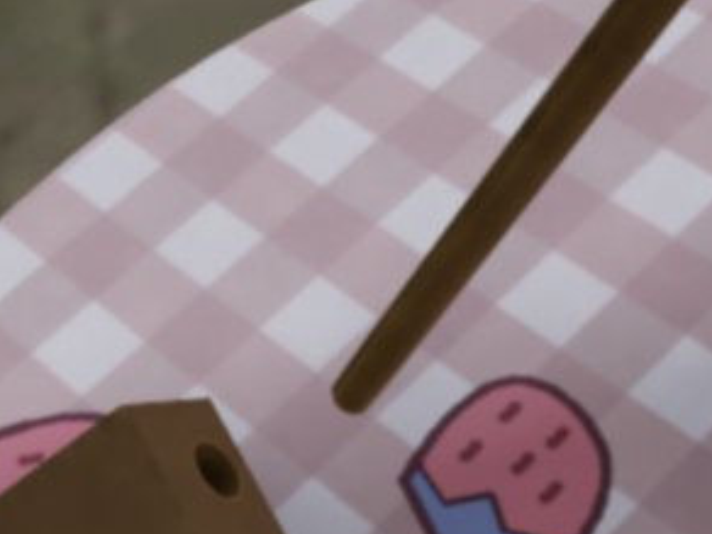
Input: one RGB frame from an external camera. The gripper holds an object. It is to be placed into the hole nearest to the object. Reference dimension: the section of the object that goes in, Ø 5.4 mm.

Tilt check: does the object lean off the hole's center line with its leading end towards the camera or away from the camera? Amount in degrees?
Away, 9°
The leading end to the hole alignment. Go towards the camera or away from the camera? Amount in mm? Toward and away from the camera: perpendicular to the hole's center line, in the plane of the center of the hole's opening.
Towards, 6.9 mm
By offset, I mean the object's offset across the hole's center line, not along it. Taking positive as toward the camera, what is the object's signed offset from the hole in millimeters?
-6.9 mm
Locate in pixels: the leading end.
(346, 403)
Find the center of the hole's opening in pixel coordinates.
(217, 469)
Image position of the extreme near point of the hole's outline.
(203, 479)
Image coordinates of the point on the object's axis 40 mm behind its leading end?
(542, 142)
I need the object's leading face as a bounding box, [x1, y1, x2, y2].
[327, 387, 364, 419]
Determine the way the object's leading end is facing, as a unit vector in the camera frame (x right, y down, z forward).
[-0.54, 0.68, 0.50]
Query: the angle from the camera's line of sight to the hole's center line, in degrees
61°
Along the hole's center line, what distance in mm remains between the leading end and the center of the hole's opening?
15.1 mm
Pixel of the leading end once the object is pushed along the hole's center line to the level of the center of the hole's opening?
(250, 468)
